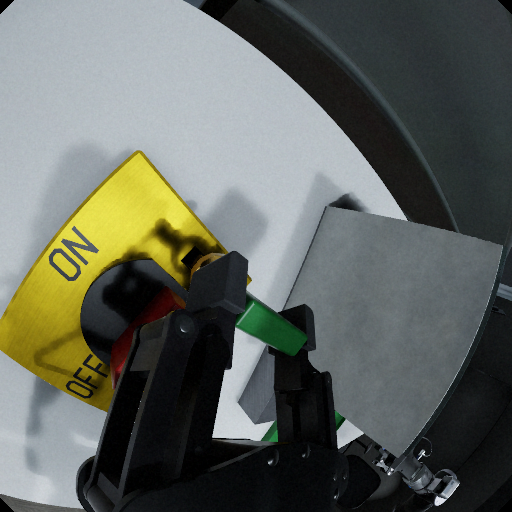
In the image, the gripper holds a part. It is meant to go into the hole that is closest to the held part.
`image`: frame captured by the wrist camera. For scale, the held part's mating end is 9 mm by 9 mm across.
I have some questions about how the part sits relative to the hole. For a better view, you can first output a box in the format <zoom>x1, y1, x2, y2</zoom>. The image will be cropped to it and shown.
<zoom>140, 210, 240, 310</zoom>
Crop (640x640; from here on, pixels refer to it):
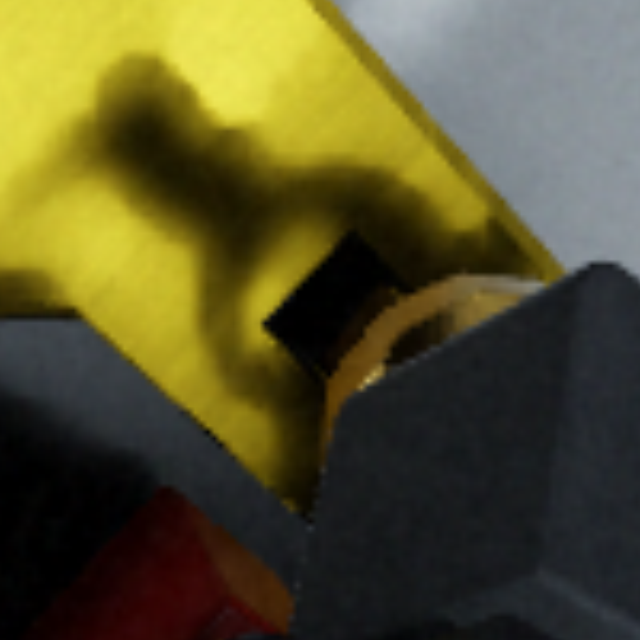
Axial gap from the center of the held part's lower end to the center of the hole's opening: 0.8 mm
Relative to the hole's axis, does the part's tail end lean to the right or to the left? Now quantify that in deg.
1° left
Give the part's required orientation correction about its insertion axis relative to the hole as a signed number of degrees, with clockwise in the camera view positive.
8°
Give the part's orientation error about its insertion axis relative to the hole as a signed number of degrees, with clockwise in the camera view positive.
-8°
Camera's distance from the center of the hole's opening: 13.9 cm
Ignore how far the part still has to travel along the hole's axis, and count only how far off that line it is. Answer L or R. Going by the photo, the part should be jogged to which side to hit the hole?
L
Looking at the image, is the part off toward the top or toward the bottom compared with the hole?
It's off toward the bottom of the image.
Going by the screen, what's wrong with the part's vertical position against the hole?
It's low
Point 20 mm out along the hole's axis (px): (429, 390)
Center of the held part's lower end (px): (377, 341)
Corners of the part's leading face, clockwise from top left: (372, 281), (436, 330), (383, 400), (317, 353)
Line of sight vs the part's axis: 26°
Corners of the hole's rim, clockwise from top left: (352, 236), (427, 315), (345, 400), (267, 323)
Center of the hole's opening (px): (348, 319)
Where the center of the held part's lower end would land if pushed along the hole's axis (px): (374, 339)
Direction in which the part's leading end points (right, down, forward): [-0.52, -0.27, 0.81]
